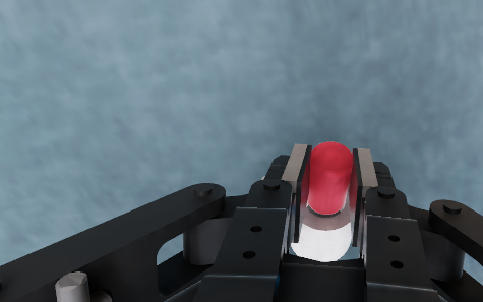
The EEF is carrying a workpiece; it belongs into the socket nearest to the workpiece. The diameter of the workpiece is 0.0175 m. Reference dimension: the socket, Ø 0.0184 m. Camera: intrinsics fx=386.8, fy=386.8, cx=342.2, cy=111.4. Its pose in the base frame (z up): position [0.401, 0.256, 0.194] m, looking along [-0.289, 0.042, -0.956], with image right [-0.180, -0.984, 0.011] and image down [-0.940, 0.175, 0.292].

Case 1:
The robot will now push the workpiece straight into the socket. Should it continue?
Yes. It's lined up and straight, so slide it straight in.
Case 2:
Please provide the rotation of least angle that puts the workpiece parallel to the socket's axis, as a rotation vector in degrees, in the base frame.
[0, 0, 0]
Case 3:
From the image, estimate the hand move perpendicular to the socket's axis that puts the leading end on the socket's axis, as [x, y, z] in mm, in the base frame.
[0.1, 0.3, -0.1]
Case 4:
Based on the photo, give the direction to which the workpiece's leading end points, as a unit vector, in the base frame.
[-0.86, 0.27, -0.44]
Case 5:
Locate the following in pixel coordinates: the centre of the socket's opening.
[324, 199]
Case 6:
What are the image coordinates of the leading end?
[325, 198]
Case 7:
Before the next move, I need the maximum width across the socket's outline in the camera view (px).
41 px
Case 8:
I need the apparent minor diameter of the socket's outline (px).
35 px
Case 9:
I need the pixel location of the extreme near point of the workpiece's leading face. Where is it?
[323, 215]
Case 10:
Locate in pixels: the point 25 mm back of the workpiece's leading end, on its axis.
[331, 163]
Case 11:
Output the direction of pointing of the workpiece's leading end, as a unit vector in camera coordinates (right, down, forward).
[-0.12, 0.73, 0.68]
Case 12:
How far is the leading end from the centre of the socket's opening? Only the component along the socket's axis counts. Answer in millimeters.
1.1 mm
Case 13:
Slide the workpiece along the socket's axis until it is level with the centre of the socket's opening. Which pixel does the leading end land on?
[325, 200]
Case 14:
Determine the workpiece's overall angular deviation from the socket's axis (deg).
0°
